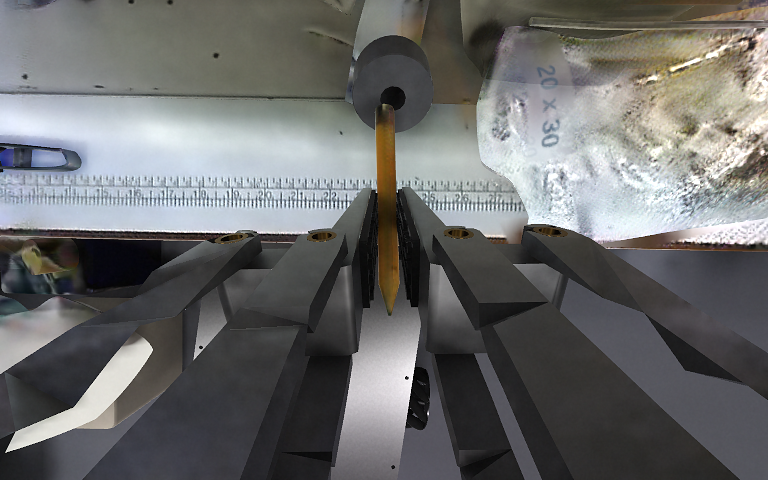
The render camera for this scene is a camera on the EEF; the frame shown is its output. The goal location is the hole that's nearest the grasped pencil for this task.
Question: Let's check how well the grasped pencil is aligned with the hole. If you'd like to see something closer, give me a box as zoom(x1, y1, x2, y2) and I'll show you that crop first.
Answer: zoom(330, 70, 440, 180)
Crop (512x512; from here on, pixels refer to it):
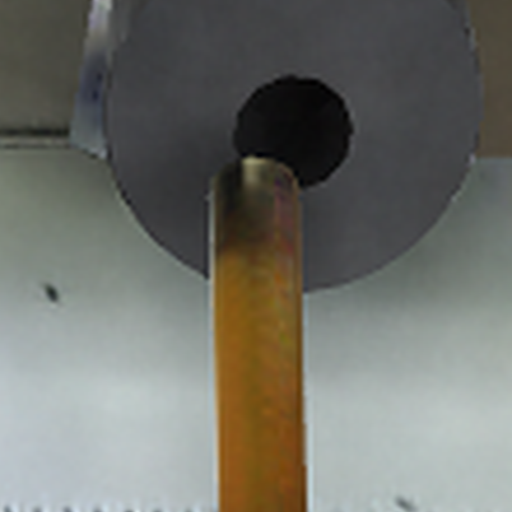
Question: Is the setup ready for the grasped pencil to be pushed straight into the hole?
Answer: No. Tilt the grasped pencil's tail end 15.5° toward the camera, pivoting on its leading end. Shift the grasped pencil 5.4 mm right. Then guide it straight in.
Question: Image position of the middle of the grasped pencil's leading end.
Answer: (253, 183)
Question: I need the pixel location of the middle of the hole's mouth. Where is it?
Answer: (292, 136)
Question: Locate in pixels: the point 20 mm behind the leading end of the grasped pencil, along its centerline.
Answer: (257, 320)
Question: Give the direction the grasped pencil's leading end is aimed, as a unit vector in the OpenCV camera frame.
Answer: [-0.02, -0.97, 0.23]
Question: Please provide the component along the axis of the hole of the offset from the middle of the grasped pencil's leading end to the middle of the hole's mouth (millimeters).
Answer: 8.7
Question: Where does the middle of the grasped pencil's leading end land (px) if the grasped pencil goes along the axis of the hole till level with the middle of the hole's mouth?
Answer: (252, 142)
